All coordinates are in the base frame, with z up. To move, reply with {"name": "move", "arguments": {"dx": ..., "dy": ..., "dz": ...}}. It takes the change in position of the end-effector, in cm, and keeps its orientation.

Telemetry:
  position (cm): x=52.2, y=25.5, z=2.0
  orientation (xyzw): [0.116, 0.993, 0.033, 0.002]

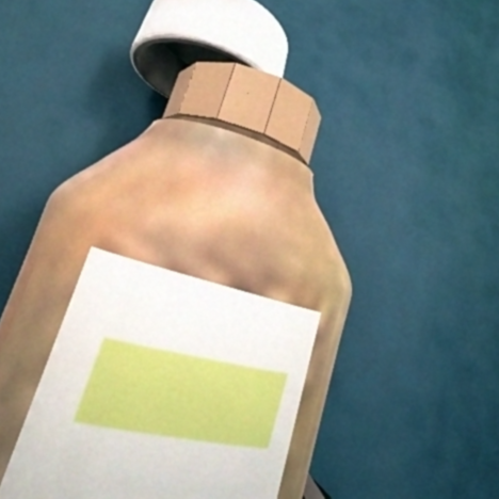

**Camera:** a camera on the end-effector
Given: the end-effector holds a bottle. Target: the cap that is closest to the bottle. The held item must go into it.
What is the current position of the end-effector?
x=52.2, y=25.5, z=2.0
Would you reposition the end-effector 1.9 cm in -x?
{"name": "move", "arguments": {"dx": -1.9, "dy": 0.0, "dz": 0.0}}
